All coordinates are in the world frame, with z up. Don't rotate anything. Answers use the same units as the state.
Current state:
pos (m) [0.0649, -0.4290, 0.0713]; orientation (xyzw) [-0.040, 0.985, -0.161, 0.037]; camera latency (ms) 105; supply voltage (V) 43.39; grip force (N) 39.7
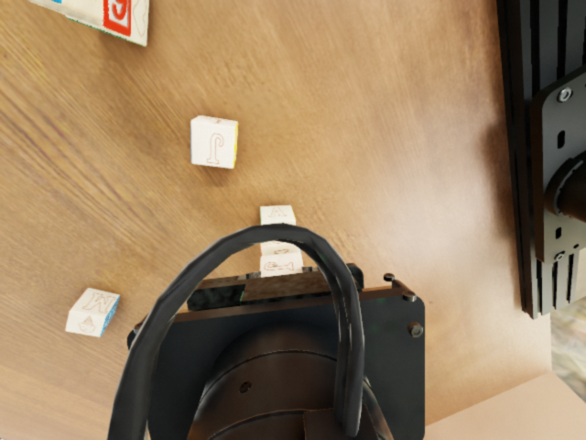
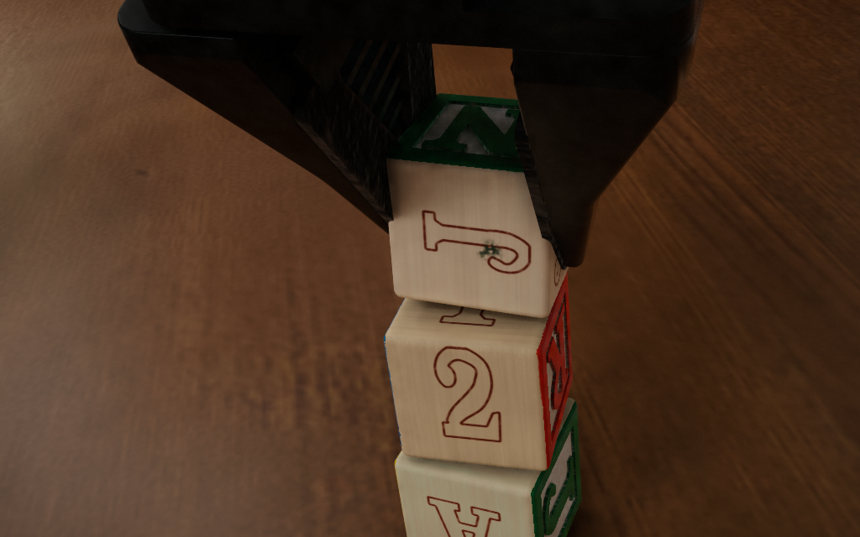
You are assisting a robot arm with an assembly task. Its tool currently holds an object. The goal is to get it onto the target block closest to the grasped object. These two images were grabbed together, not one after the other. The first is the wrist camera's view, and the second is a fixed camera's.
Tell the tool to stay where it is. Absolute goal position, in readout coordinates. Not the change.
[0.0649, -0.4290, 0.0713]

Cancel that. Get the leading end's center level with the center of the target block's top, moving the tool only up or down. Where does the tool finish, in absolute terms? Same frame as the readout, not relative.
[0.0649, -0.4290, 0.0686]
